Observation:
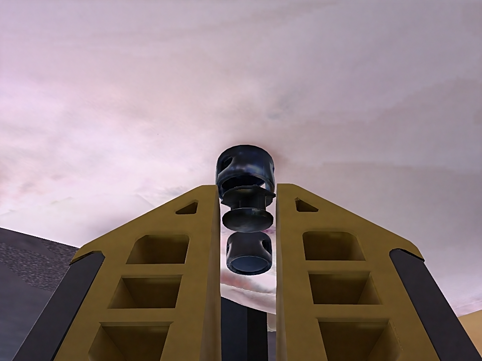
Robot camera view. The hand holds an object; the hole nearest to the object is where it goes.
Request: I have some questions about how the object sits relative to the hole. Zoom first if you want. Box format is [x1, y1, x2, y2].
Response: [190, 150, 300, 260]
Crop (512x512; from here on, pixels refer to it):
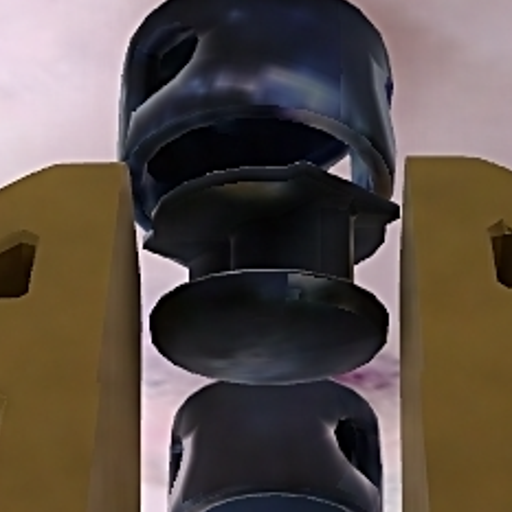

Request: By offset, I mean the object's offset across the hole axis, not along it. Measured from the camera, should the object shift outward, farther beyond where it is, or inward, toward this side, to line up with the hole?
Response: Outward

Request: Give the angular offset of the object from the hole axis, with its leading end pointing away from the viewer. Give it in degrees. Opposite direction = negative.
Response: -11

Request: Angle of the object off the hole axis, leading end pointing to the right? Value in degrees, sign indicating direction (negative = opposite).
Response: 0
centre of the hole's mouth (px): (256,192)
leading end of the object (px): (269,217)
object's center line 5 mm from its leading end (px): (269,299)
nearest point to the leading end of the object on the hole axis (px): (256,241)
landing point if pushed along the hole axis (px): (269,169)
